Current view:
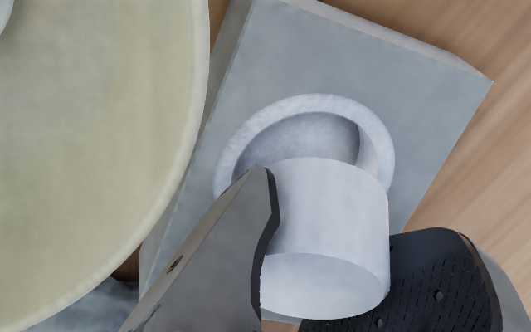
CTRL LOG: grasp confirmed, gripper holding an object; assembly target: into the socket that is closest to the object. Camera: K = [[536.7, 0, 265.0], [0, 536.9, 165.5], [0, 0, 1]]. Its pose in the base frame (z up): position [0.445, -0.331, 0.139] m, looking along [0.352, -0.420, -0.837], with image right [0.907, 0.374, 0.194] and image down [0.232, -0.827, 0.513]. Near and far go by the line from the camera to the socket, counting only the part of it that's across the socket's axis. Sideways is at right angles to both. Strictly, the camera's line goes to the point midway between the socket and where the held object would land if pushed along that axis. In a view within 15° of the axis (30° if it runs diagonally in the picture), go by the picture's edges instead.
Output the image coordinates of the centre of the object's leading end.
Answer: (314, 202)
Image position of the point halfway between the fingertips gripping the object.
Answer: (317, 200)
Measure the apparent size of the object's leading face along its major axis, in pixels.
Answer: 145 px
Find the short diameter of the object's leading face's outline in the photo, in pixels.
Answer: 81 px
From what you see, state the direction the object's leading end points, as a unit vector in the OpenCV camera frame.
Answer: [0.12, -0.79, 0.61]
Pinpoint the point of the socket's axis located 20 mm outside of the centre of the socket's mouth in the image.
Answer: (327, 225)
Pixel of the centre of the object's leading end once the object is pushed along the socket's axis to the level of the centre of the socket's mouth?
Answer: (305, 182)
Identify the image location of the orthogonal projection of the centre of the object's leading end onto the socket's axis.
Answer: (315, 199)
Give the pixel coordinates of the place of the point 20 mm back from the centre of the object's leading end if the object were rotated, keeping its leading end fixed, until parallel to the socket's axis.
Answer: (338, 253)
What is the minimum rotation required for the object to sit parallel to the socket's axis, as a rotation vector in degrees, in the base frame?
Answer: [-26, 8, 0]
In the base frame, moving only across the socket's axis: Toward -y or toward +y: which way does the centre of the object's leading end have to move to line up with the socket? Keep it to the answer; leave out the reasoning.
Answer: +y
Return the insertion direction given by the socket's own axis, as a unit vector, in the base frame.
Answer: [0.00, 0.00, -1.00]
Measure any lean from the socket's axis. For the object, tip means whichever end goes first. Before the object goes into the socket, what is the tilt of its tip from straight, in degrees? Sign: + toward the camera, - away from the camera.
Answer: +13.3°
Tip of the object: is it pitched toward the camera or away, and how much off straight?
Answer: Toward, 13.3°
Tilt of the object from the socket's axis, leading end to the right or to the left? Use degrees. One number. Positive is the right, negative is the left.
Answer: 24.2
